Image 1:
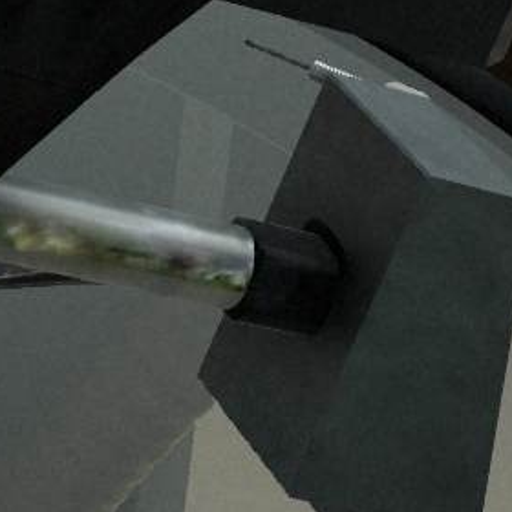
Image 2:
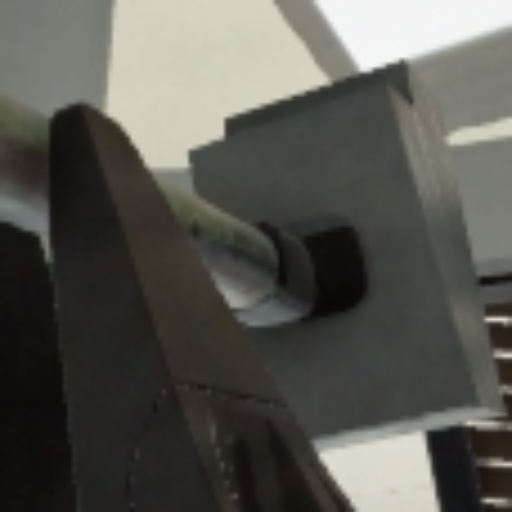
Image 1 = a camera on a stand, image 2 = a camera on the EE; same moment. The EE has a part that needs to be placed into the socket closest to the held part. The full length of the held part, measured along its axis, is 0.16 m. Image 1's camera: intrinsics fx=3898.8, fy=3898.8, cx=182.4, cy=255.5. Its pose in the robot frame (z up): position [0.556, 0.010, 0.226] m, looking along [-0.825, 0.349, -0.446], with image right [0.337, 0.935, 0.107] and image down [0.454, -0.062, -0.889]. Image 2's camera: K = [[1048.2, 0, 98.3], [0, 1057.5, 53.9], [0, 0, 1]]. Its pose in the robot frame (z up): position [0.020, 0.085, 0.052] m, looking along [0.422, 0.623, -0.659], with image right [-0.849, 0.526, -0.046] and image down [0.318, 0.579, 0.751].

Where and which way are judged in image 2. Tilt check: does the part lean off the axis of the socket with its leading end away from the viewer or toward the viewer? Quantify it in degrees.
Toward, 1°
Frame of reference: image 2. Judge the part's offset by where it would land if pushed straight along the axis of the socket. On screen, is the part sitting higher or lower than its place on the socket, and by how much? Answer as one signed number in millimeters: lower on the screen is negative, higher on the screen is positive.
-4.9 mm
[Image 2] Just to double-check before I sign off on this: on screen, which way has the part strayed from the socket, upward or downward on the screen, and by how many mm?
Downward, 4.9 mm
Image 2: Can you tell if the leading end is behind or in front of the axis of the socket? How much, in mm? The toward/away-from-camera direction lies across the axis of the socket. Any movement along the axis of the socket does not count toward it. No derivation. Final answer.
Behind, 4.1 mm
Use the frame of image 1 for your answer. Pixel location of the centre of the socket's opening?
(310, 279)
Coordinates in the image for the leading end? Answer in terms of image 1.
(316, 286)
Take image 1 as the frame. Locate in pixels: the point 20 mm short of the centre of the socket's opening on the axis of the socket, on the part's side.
(197, 252)
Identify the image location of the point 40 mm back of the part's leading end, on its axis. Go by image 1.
(82, 234)
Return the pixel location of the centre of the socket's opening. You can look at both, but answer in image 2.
(312, 267)
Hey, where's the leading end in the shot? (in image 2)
(275, 283)
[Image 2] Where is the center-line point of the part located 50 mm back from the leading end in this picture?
(129, 216)
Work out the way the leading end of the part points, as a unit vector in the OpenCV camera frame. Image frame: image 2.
[0.52, 0.34, 0.78]
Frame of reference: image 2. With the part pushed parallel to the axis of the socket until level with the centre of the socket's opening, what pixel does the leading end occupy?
(280, 285)
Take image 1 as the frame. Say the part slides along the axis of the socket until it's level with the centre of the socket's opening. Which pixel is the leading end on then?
(329, 289)
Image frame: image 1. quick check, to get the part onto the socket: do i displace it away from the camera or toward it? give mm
away from the camera, 6.3 mm
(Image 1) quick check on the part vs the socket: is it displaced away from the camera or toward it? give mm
toward the camera, 6.3 mm
